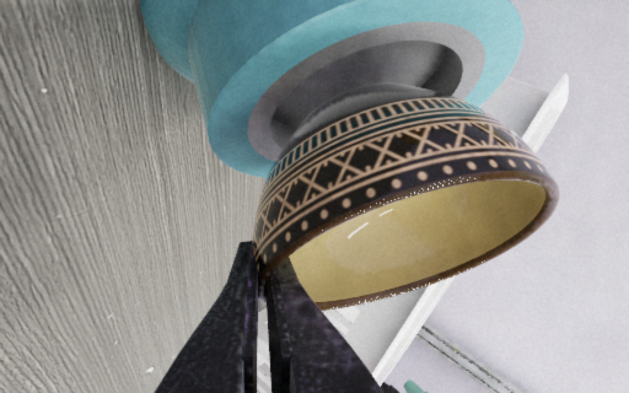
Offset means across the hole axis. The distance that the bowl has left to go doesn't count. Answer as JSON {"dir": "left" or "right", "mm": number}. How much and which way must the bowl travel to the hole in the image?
{"dir": "right", "mm": 5.5}

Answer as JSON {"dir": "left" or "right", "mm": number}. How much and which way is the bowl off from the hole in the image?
{"dir": "left", "mm": 5.5}

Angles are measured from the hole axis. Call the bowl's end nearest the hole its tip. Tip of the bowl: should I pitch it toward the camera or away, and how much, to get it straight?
Toward, 5.9°
